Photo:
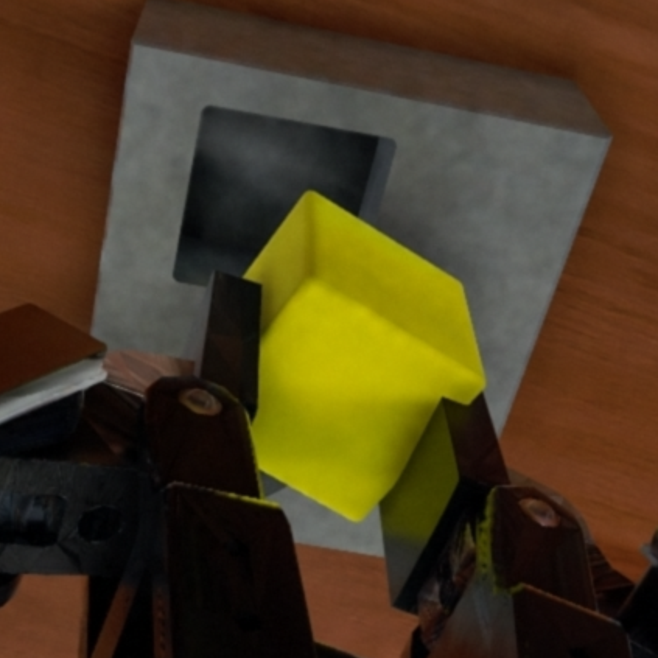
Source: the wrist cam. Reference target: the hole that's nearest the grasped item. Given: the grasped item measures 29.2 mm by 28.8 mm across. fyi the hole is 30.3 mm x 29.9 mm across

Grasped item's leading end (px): [332, 304]
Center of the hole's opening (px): [280, 212]
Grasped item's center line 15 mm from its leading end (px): [334, 353]
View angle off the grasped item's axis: 28°
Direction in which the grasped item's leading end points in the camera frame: [0.04, -0.53, 0.84]
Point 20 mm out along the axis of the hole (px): [281, 269]
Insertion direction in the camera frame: [0.02, -0.53, 0.85]
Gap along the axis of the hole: 8.9 mm
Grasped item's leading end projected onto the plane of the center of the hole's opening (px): [330, 279]

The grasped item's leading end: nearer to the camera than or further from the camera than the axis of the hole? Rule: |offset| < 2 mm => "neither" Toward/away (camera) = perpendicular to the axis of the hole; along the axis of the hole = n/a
Further

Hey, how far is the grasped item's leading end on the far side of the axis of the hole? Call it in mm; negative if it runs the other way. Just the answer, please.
12.0

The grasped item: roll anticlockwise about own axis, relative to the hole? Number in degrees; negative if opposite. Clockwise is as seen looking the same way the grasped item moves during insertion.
-22

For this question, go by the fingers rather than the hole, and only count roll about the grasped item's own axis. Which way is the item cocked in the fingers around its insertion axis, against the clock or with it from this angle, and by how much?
With the clock, 13°
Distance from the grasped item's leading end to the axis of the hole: 14.0 mm
